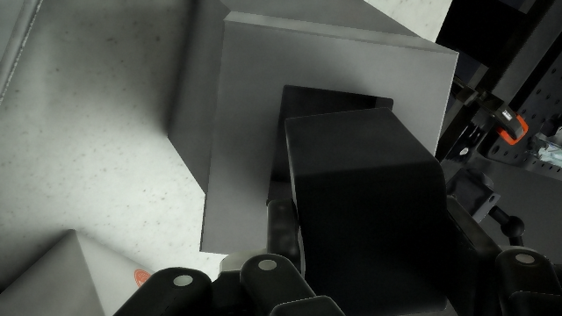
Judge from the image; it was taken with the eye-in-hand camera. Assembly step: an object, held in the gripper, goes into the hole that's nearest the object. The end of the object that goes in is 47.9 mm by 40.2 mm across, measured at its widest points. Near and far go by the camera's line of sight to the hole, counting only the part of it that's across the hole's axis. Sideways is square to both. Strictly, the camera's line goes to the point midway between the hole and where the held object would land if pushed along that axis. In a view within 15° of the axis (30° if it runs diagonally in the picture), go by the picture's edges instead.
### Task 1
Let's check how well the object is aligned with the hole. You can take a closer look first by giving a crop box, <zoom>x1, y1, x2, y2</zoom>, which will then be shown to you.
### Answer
<zoom>230, 56, 490, 316</zoom>
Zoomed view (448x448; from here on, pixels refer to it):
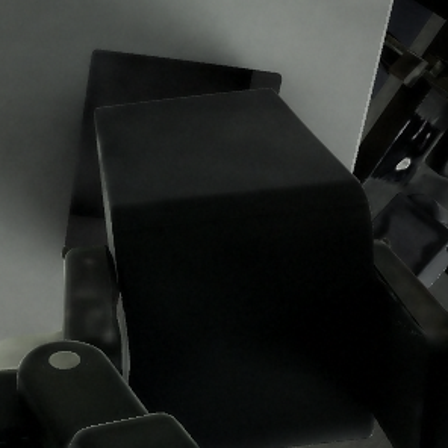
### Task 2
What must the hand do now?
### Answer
Roll the object 14° clockwise, as seen from its tail end. Move the object 2.3 mm left and 5.6 mm towards the camera. Then push it straight in.
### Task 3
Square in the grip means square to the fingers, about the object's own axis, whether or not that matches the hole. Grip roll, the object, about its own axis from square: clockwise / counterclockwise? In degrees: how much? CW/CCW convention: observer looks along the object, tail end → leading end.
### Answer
counterclockwise, 6°
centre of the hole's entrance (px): [169, 168]
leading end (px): [187, 188]
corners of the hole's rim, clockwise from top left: [92, 47], [283, 73], [240, 279], [62, 258]
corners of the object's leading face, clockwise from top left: [93, 113], [268, 93], [276, 260], [111, 278]
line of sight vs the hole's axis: 19°
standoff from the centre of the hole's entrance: 2.2 mm
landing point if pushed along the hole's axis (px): [186, 185]
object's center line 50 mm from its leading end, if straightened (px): [221, 277]
